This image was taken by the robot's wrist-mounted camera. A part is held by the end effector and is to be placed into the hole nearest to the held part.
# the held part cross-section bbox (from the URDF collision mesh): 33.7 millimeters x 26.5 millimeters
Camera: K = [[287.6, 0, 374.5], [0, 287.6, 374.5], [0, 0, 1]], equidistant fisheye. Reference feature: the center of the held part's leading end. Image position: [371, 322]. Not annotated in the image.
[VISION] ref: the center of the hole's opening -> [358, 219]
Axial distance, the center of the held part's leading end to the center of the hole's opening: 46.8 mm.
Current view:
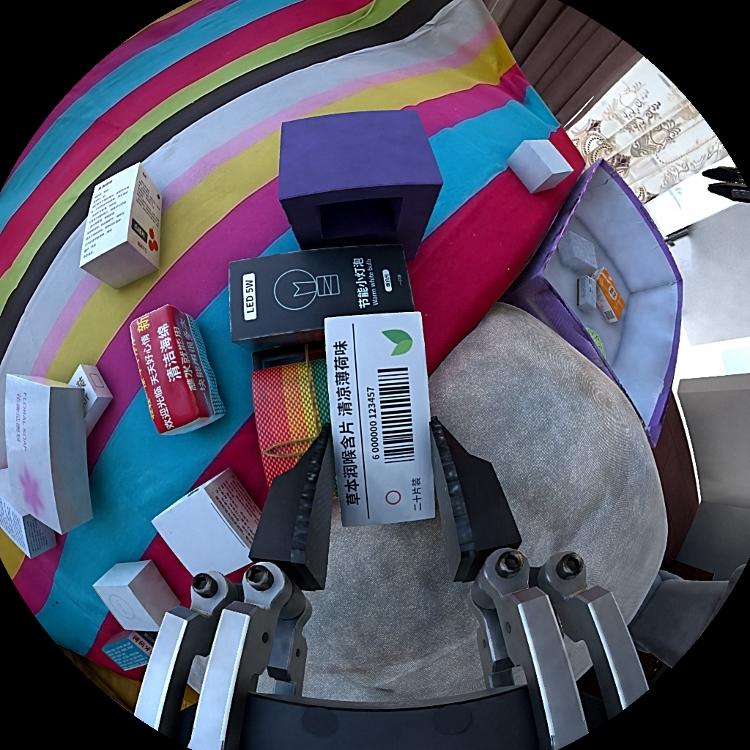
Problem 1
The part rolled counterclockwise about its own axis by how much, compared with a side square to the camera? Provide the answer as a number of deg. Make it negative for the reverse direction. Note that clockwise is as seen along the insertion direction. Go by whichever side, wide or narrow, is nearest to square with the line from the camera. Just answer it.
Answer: -3
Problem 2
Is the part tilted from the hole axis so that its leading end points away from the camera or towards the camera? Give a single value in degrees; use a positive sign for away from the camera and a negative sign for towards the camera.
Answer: 1
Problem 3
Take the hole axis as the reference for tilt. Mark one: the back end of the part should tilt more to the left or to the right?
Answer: right
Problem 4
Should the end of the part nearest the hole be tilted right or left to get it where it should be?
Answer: left
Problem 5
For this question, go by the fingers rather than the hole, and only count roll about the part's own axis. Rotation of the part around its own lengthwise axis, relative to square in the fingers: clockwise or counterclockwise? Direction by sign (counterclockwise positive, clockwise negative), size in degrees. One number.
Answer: -5
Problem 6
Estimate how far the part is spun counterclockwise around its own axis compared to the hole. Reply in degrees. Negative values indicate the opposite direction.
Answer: -1
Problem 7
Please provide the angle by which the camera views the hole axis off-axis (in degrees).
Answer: 56°
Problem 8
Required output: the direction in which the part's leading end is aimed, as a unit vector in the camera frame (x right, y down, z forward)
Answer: [-0.08, -0.99, 0.06]
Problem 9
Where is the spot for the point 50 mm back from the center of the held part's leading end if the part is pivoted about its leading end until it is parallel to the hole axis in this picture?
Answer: [389, 452]
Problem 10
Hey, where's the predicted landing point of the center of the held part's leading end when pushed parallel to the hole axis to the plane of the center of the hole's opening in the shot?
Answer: [357, 220]
